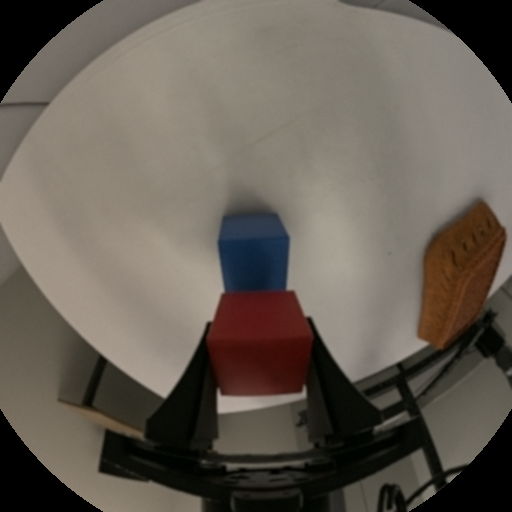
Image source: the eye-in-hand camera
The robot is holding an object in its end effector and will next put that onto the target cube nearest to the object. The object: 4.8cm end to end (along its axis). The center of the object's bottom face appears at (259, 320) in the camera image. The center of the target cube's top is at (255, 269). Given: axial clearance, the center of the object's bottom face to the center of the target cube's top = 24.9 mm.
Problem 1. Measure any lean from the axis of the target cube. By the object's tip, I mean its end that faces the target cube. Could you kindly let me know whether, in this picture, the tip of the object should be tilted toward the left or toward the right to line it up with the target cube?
The tip should be tilted toward the left.
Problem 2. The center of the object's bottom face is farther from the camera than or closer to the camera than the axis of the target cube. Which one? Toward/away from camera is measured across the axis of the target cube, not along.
farther
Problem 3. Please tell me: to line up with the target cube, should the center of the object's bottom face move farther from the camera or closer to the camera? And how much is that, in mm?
closer, 25.6 mm
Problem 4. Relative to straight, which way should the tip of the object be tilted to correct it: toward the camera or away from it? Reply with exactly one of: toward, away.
toward
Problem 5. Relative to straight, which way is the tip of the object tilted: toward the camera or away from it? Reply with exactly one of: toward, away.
away
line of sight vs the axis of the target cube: 35 degrees
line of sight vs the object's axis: 35 degrees
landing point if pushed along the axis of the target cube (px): (256, 296)
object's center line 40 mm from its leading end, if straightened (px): (265, 371)
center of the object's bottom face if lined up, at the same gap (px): (258, 292)
